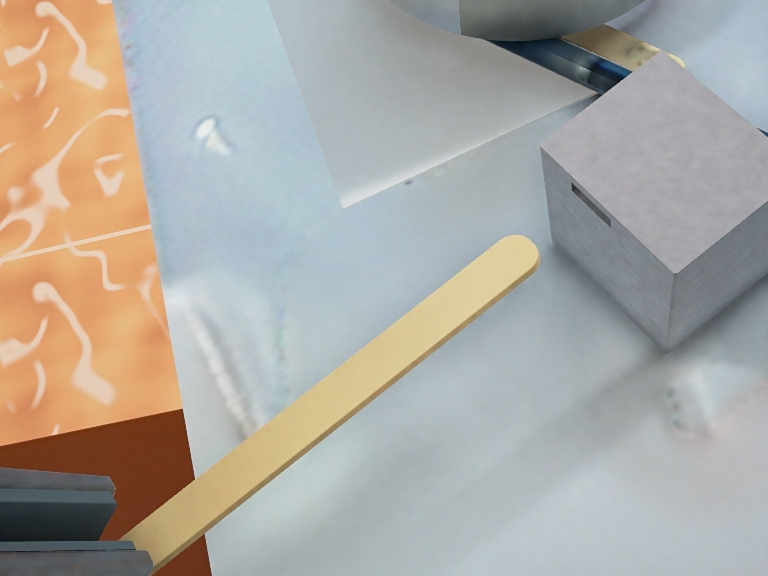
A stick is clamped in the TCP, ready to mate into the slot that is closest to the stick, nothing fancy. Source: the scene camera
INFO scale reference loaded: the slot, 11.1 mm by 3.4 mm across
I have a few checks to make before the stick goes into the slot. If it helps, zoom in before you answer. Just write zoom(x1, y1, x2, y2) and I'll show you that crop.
zoom(390, 110, 670, 390)
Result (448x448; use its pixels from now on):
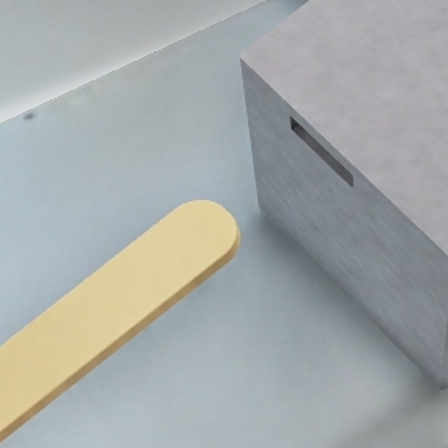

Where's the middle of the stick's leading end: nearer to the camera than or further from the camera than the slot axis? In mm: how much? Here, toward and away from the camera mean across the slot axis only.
nearer, 3.3 mm

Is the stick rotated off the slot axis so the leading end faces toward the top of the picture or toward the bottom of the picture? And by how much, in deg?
0°

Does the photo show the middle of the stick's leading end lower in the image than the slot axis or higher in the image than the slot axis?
higher

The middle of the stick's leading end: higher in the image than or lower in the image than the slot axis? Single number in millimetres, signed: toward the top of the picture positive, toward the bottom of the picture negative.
1.0

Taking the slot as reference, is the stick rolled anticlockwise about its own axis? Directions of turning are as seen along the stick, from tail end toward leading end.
yes

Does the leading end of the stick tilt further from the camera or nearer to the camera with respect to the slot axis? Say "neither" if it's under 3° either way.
neither

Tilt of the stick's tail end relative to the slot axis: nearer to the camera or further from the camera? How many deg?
further, 1°

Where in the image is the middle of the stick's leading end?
[228, 214]

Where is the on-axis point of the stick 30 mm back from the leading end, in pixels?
[25, 374]

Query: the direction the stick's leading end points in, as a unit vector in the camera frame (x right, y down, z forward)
[0.79, -0.61, 0.08]

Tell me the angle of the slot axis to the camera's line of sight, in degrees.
73°

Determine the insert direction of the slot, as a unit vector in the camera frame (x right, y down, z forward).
[0.79, -0.61, 0.10]

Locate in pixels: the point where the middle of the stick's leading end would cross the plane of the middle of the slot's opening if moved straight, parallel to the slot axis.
[322, 140]

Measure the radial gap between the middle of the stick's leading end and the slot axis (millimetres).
3.4 mm
